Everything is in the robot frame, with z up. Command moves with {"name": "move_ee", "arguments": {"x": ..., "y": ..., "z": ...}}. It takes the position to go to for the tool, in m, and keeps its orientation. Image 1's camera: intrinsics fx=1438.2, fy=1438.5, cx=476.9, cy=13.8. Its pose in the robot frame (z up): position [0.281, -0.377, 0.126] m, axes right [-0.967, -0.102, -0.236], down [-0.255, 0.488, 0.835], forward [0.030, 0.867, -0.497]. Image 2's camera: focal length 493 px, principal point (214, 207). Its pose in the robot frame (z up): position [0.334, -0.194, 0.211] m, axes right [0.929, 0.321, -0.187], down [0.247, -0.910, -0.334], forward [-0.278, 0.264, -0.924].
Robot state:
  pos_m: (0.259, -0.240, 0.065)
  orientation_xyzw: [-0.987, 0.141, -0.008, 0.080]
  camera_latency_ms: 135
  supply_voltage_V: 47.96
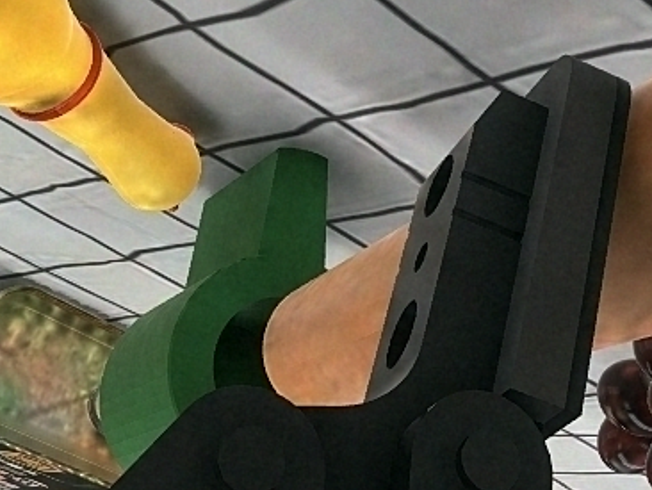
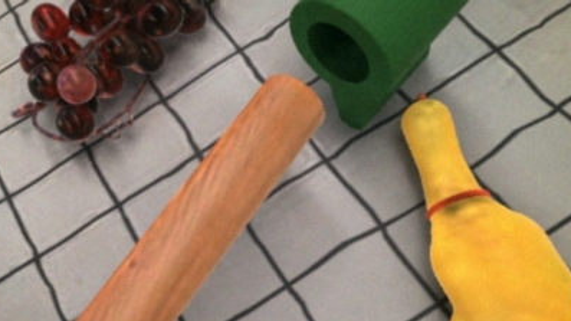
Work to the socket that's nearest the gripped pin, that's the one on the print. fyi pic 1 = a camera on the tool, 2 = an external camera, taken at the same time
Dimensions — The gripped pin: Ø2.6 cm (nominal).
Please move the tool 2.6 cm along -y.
{"name": "move_ee", "arguments": {"x": 0.259, "y": -0.266, "z": 0.065}}

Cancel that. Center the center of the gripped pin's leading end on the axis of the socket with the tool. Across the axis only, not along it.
{"name": "move_ee", "arguments": {"x": 0.259, "y": -0.240, "z": 0.065}}

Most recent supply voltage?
47.96 V
